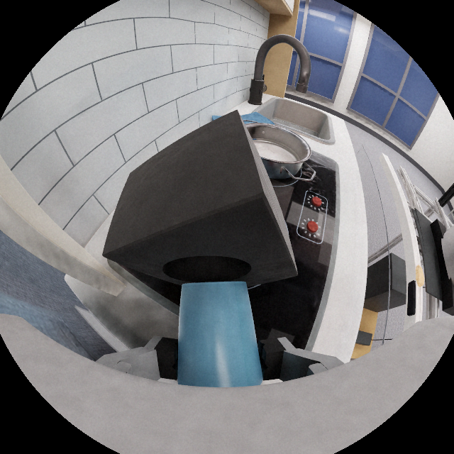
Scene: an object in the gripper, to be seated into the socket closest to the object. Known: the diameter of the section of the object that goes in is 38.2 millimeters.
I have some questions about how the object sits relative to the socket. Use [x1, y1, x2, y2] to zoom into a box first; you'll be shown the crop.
[120, 200, 340, 420]
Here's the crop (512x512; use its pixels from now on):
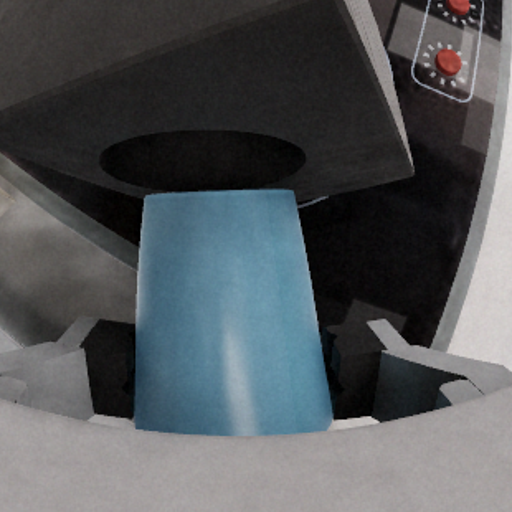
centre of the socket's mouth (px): x=202, y=169
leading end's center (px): x=219, y=195
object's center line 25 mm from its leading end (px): x=225, y=309
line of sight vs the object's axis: 87°
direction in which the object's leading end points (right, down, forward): [-0.06, -0.93, 0.37]
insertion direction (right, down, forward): [-0.07, -0.85, 0.53]
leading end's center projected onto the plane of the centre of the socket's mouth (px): x=218, y=180

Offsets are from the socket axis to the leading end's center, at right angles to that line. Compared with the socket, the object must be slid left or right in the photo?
Left

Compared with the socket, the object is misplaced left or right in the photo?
Right

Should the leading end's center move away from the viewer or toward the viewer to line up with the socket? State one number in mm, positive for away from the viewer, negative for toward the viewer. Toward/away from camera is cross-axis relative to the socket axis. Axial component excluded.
-9

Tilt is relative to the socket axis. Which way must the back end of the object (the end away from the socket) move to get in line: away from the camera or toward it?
Toward it
